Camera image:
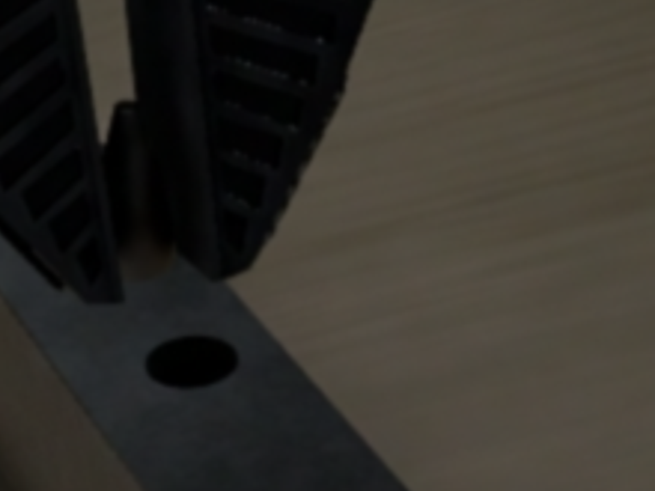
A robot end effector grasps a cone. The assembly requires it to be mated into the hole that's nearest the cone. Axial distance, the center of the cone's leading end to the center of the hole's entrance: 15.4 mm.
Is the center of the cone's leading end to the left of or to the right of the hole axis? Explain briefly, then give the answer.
Leading end at (134, 257), hole at (191, 361)
Gap along the axis ≈ 15.4 mm
Pushed straight in, it lands at (144, 370)
Its miss has a component of 47.8 px to the left
Scale that way ≈ 8.66 px/mm
Offset = 47.8 / 8.66 = 5.5 mm
So: left
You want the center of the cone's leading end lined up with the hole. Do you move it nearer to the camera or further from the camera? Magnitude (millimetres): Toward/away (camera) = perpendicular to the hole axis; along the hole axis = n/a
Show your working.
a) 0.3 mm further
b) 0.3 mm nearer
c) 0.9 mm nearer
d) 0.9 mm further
Leading end at (134, 257), hole at (191, 361)
Gap along the axis ≈ 15.4 mm
Pushed straight in, it lands at (144, 370)
Its miss has a component of 4.5 px nearer to the camera
Scale that way ≈ 4.78 px/mm
Offset = 4.5 / 4.78 = 0.9 mm
So: d
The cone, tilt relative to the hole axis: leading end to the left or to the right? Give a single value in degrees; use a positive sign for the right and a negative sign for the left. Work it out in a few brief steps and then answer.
Leading end at (134, 257)
20 mm back along its center line: (126, 105)
If it were straight, that would be at (119, 98)
The difference has a component of 5.9 px to the right
At about 9.33 px/mm, that's 5.9 / 9.33 = 0.6 mm
Its back end leans asin(0.6 / 20) = 2° that way, so its leading end points to the left
So: -2
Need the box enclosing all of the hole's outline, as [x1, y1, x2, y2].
[144, 335, 238, 388]
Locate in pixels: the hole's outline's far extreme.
(189, 336)
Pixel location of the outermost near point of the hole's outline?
(194, 388)
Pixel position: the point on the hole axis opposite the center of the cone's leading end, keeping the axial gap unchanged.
(182, 248)
